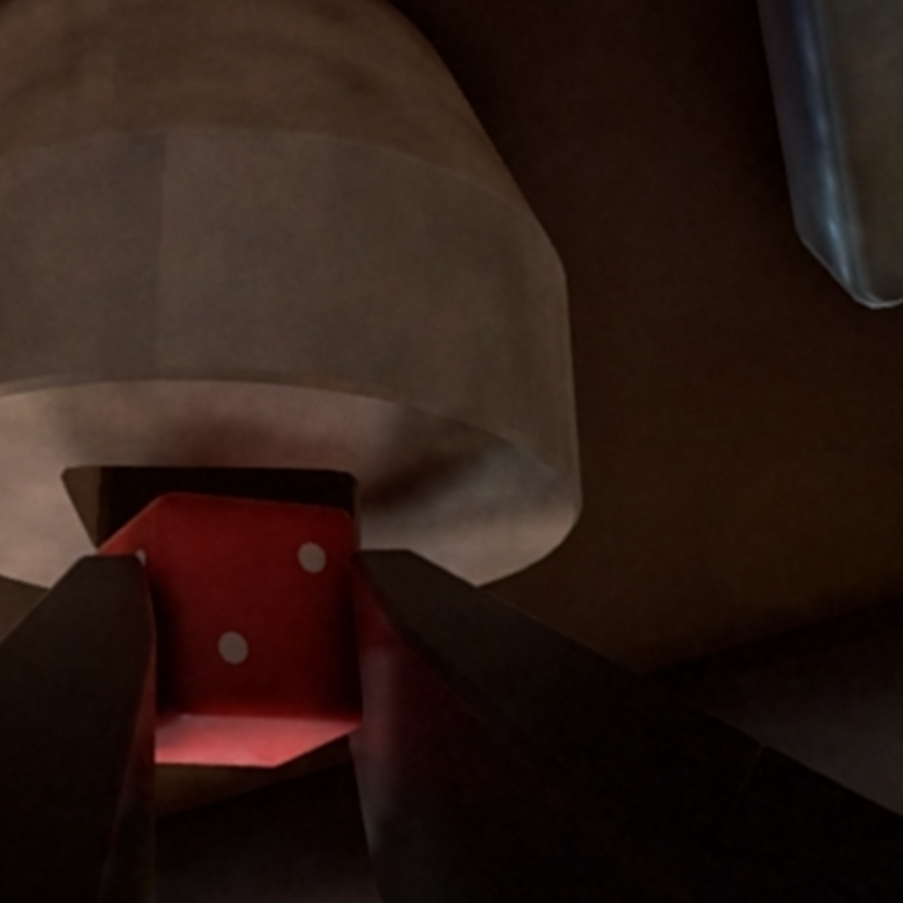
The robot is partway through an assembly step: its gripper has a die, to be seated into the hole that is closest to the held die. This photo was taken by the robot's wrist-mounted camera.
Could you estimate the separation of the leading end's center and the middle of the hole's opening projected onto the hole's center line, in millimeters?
1 mm
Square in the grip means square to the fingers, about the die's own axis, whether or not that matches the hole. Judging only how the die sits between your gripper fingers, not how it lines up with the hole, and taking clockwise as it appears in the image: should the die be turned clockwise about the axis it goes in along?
No
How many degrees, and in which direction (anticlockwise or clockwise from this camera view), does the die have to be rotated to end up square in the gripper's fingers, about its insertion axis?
20°, anticlockwise
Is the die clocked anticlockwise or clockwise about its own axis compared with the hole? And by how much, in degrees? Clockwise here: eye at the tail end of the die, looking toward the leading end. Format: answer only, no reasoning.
clockwise, 29°
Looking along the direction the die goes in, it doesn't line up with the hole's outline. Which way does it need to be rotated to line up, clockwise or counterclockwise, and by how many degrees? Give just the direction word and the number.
counterclockwise 29
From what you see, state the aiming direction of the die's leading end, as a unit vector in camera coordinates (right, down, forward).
[-0.04, -0.87, 0.48]
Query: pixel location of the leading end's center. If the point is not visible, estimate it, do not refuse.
(217, 527)
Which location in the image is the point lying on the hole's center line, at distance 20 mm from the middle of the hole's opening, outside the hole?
(206, 830)
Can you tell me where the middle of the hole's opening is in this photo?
(217, 516)
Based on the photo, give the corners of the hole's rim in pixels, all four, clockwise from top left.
(53, 464), (359, 468), (362, 562), (98, 556)
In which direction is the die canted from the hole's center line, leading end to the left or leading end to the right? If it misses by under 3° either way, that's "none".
left
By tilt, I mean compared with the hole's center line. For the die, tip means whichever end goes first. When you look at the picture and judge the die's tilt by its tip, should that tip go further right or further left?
The tip should go further right.
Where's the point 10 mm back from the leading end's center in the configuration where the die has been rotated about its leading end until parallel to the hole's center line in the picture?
(211, 679)
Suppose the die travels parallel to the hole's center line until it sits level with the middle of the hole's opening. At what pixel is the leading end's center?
(217, 514)
